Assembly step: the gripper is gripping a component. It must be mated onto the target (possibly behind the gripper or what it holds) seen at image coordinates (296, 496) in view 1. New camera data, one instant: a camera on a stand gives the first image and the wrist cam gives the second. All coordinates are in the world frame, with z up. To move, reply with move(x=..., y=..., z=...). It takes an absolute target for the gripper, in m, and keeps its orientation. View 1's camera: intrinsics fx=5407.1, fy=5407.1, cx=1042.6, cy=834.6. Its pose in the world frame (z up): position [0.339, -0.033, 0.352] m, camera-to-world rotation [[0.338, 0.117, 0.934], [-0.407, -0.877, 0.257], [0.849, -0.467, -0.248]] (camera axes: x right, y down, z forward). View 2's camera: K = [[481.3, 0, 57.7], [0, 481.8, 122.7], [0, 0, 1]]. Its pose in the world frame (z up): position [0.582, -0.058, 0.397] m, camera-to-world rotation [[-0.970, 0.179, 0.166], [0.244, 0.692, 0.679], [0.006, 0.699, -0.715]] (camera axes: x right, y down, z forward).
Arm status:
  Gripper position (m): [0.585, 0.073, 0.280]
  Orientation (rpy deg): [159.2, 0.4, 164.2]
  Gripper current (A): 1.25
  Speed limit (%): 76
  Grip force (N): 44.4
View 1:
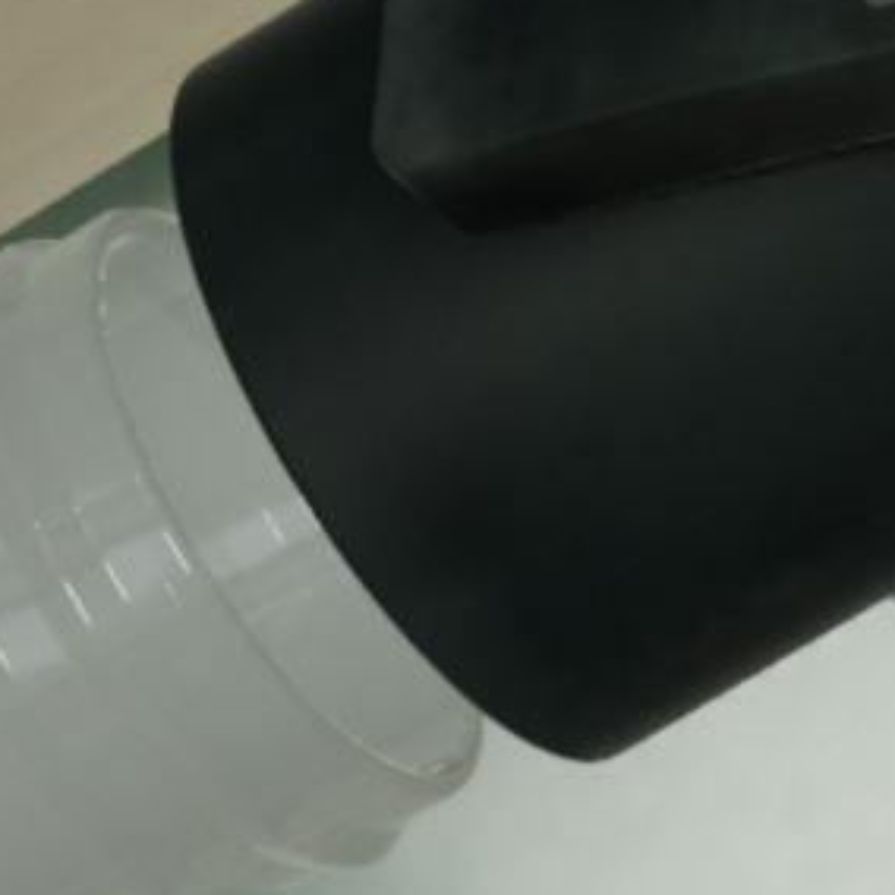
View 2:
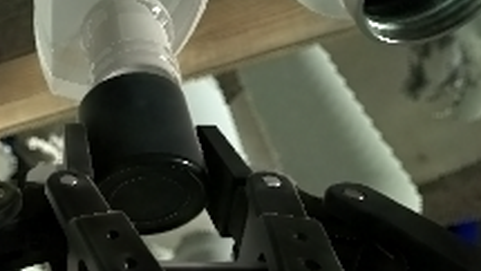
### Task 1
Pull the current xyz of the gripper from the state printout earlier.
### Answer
[0.585, 0.073, 0.280]

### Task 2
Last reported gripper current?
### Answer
1.25 A

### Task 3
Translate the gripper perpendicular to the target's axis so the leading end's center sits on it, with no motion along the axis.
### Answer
move(x=0.582, y=0.071, z=0.280)

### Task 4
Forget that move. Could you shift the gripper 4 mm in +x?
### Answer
move(x=0.589, y=0.073, z=0.280)
